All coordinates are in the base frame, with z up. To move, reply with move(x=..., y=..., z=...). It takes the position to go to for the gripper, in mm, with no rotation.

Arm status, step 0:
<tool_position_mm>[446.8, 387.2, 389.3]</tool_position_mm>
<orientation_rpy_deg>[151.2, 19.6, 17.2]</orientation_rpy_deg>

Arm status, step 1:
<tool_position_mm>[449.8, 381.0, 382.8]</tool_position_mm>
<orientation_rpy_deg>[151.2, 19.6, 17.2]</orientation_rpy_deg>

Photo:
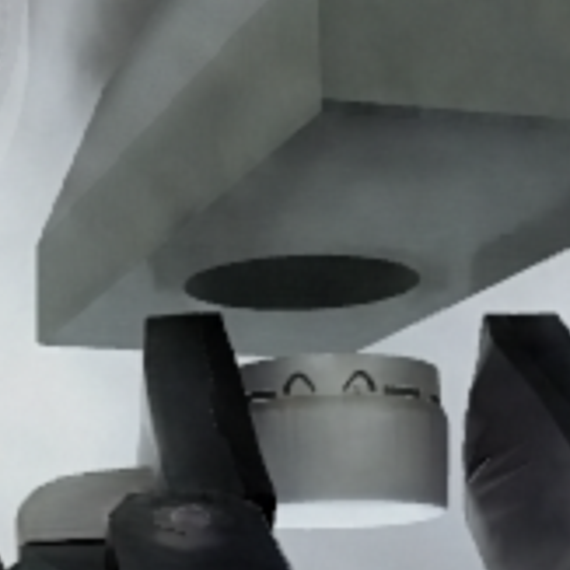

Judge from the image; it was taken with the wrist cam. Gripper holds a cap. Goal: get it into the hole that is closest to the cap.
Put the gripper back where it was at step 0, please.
move(x=446.8, y=387.2, z=389.3)
